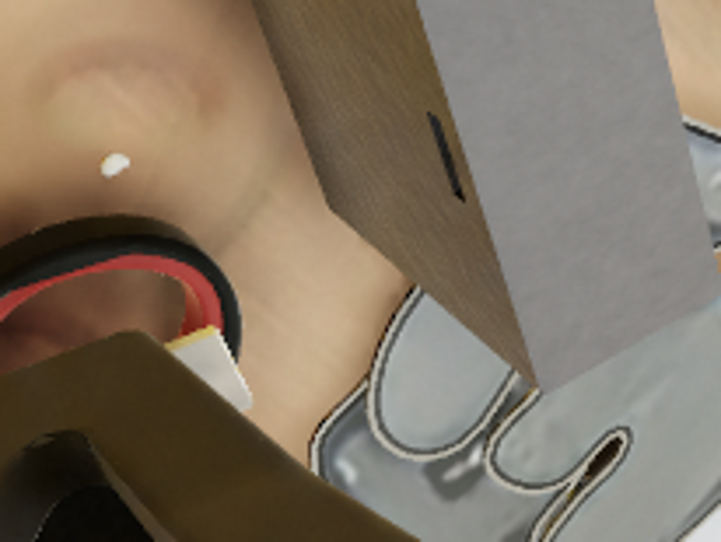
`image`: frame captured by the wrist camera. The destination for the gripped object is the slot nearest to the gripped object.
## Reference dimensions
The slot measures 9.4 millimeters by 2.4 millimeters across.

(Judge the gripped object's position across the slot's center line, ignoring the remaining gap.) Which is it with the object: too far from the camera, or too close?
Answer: Too close to the camera, 5.2 mm.

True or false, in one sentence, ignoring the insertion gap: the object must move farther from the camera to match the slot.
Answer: True, it must move farther from the camera.

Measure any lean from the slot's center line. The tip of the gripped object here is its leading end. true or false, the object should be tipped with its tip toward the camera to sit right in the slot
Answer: false

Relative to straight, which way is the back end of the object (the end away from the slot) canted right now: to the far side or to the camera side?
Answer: Far side

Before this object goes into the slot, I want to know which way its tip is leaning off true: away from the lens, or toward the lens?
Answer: Toward the lens

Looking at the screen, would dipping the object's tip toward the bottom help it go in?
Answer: No

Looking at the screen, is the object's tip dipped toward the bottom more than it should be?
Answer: Yes

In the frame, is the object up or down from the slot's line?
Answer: It's down from the line in the frame.

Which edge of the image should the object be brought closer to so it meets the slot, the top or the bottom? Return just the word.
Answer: top

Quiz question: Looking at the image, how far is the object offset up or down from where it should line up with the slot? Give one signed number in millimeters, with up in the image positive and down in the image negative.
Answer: -7.1 mm
